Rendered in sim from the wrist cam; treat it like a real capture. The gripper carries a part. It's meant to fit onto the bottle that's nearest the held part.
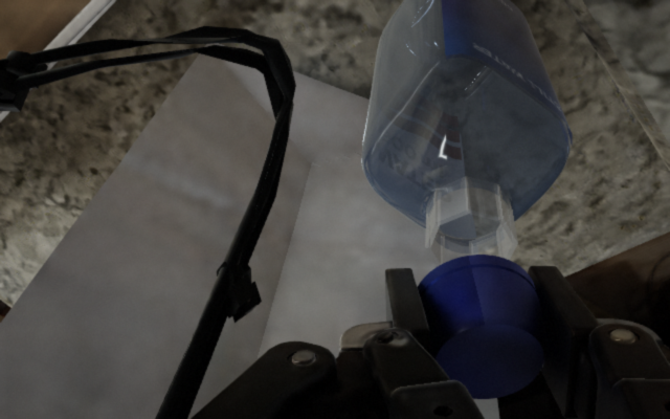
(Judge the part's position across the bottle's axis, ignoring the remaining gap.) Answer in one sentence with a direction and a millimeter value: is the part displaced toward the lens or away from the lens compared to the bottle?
It is displaced 1.0 mm toward the lens.

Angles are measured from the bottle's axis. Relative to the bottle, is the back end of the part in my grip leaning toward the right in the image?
Yes

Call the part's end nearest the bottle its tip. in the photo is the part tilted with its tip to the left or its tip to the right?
left

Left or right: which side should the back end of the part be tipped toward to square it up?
Left

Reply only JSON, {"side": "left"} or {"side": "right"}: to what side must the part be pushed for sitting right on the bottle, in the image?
{"side": "right"}

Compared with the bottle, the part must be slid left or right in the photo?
Right

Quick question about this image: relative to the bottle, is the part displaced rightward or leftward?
It's displaced leftward.
